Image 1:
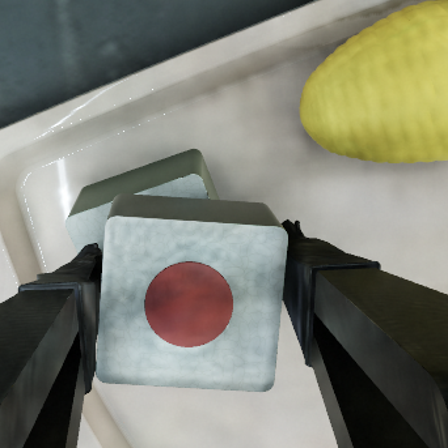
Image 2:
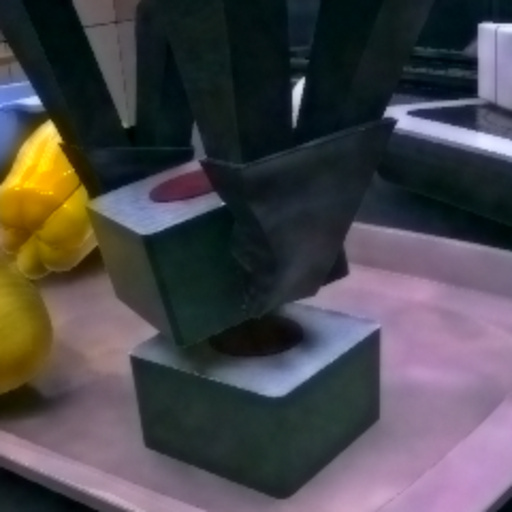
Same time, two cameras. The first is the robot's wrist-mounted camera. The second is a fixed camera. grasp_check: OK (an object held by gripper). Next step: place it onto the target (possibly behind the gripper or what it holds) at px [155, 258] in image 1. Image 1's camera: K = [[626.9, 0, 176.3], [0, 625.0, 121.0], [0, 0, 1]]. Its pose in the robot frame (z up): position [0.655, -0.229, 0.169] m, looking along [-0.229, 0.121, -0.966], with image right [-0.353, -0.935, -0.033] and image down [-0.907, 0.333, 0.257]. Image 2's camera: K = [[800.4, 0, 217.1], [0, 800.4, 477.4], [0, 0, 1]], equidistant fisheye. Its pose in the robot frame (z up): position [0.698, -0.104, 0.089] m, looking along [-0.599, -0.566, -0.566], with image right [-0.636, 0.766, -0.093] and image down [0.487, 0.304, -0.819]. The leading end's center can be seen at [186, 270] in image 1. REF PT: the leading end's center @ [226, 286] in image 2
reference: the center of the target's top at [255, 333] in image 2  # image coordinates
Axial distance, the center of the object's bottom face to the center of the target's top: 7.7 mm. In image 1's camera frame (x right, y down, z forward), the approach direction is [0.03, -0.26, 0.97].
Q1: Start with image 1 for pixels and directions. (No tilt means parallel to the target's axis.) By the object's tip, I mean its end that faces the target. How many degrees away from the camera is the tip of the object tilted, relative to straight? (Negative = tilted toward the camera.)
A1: 9.1°
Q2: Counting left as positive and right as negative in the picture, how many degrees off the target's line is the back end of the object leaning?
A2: -2.8°
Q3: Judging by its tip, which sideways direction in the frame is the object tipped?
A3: Left
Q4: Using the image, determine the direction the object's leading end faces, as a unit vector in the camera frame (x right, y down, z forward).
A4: [-0.03, -0.11, 0.99]
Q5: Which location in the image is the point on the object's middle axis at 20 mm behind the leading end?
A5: [190, 302]
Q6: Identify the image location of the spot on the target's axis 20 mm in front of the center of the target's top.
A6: [149, 300]
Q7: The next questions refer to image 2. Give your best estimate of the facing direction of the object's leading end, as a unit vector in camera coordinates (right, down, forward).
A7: [0.25, 0.78, 0.57]
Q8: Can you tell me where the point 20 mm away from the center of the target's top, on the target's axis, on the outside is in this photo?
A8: [247, 234]
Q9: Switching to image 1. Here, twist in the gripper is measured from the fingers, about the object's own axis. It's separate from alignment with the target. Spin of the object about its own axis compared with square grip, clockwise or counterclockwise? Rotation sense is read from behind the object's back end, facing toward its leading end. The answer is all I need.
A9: Clockwise
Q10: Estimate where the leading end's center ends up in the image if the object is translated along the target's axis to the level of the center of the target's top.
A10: [187, 255]
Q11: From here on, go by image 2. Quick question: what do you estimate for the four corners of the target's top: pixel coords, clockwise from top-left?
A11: [121, 349], [238, 286], [386, 319], [279, 396]
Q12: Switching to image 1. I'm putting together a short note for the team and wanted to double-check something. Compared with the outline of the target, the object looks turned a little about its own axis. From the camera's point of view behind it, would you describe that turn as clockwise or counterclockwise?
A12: Clockwise
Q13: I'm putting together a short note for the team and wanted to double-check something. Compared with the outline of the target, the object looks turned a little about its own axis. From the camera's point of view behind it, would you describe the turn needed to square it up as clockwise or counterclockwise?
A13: Counterclockwise
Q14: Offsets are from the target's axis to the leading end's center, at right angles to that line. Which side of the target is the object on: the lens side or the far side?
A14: the lens side
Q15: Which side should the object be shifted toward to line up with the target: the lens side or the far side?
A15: the far side
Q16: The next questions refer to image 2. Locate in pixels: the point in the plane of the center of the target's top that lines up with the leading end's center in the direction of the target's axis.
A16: [230, 321]
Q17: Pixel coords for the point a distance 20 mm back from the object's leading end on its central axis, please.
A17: [199, 191]
